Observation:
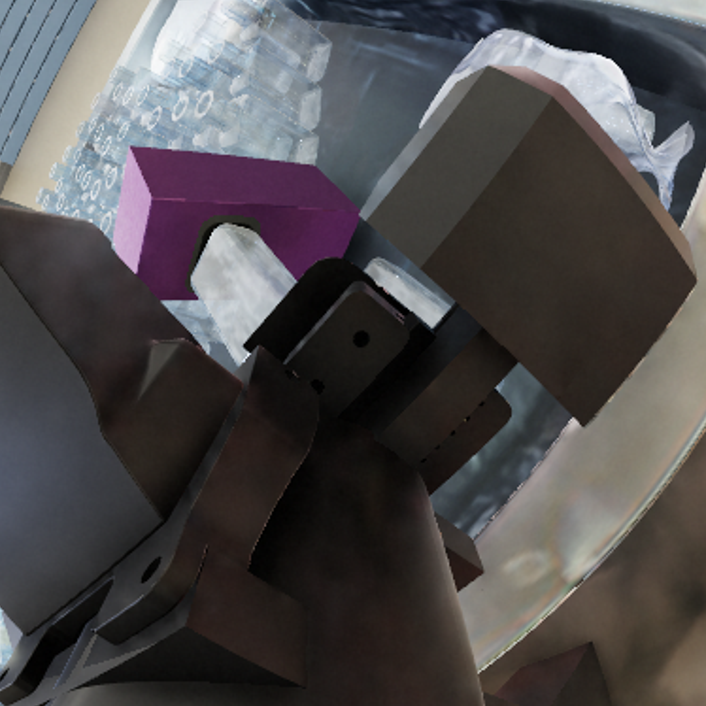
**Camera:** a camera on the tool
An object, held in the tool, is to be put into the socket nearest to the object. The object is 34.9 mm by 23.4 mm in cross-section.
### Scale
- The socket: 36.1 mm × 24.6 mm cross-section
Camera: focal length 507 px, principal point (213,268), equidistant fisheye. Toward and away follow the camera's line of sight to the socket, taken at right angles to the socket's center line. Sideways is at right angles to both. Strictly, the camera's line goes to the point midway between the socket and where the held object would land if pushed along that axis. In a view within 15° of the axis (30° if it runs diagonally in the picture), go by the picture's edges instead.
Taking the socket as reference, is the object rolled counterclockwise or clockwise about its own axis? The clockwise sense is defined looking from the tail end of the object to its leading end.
Clockwise
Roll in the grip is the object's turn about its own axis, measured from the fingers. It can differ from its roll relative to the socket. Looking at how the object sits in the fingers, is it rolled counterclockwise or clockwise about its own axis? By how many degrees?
Counterclockwise, 14°
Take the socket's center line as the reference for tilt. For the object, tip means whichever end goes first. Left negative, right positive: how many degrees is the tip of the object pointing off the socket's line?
-4°
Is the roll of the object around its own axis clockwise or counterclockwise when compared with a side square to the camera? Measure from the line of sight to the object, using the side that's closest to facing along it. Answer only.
Counterclockwise
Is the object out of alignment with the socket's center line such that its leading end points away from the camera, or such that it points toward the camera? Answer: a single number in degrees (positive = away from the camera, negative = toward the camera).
2
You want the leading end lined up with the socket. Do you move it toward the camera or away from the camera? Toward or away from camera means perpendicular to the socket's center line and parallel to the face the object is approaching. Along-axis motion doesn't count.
Away
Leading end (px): (222,257)
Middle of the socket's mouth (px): (222,256)
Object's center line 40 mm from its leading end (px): (260,312)
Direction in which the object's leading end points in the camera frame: [-0.36, -0.55, 0.75]
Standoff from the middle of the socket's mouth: 3 mm
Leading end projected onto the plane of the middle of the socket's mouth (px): (219,253)
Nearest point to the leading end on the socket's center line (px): (225,260)
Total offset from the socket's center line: 3 mm
